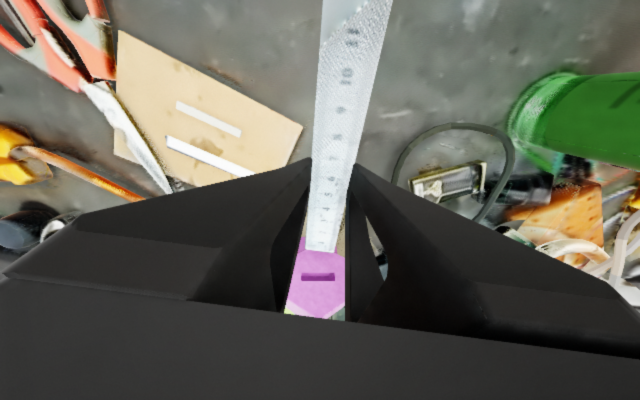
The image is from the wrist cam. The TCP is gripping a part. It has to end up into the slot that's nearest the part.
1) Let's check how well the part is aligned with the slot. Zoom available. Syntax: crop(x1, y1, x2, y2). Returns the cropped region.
crop(220, 150, 370, 300)
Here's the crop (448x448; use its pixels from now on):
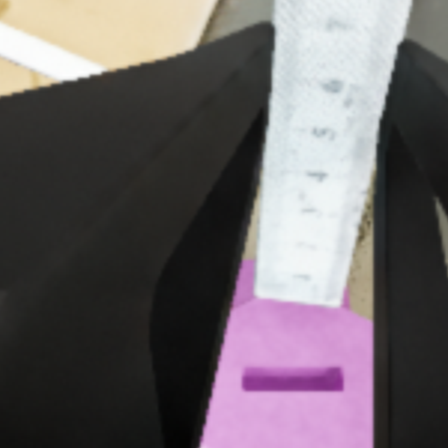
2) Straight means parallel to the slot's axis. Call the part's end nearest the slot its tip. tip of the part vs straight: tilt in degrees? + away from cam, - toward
-9°
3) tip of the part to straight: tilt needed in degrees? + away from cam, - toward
+9°
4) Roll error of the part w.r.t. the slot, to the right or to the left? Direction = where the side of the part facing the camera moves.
left
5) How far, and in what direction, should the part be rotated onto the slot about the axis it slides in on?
7 degrees counterclockwise
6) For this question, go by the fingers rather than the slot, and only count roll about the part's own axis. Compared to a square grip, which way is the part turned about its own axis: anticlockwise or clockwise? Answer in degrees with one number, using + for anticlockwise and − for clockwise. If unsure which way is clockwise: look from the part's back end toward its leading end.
+1
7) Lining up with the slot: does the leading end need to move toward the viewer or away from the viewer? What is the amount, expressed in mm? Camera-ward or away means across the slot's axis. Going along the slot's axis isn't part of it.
toward, 9 mm
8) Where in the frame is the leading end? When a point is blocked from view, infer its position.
[296, 302]
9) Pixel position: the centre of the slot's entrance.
[293, 378]
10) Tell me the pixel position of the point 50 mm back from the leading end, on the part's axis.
[322, 134]
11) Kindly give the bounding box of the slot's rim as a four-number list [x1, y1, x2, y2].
[241, 366, 344, 391]
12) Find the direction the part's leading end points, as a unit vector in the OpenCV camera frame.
[-0.09, 0.74, 0.66]
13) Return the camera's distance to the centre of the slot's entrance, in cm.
15.3 cm
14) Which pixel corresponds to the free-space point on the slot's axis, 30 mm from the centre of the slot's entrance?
[304, 330]
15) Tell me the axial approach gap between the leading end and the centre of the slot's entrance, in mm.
22 mm
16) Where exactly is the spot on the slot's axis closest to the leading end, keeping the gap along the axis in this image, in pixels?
[300, 344]
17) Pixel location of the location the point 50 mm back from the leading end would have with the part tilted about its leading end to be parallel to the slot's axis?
[321, 168]
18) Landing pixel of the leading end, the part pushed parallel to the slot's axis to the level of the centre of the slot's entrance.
[289, 339]
